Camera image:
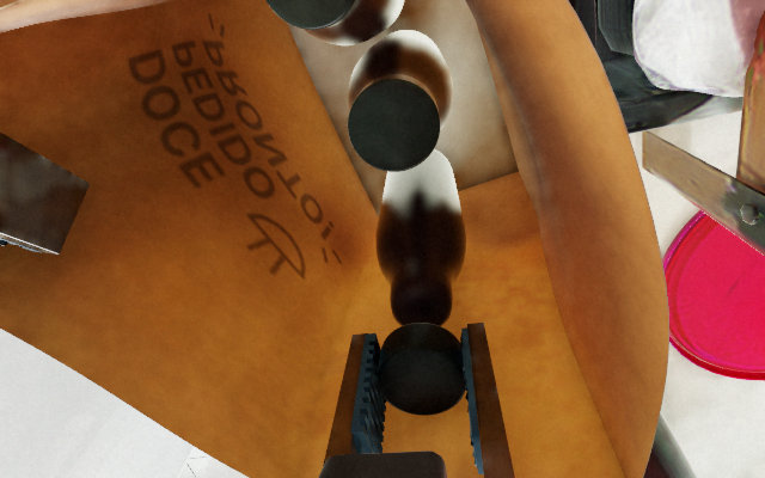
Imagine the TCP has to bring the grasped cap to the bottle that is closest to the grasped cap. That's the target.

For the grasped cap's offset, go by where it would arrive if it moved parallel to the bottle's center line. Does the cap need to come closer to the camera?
Yes.
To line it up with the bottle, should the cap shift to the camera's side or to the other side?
the camera's side
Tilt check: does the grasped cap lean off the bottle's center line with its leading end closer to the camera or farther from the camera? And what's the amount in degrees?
0 degrees
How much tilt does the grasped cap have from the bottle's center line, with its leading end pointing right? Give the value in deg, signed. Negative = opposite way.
2
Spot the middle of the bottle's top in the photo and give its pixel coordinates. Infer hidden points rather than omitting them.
[421, 312]
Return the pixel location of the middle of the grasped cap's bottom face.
[422, 355]
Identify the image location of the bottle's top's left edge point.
[395, 312]
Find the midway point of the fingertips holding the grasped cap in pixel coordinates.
[421, 352]
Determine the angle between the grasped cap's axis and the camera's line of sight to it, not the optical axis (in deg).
41
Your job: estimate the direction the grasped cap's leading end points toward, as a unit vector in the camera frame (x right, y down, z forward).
[0.10, -0.44, 0.89]
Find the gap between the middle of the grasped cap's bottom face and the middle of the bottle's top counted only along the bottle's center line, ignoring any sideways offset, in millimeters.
21
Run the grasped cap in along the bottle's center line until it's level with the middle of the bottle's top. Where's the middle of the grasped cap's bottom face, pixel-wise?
[421, 321]
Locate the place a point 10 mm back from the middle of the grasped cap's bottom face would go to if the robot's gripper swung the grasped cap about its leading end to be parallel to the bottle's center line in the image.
[422, 374]
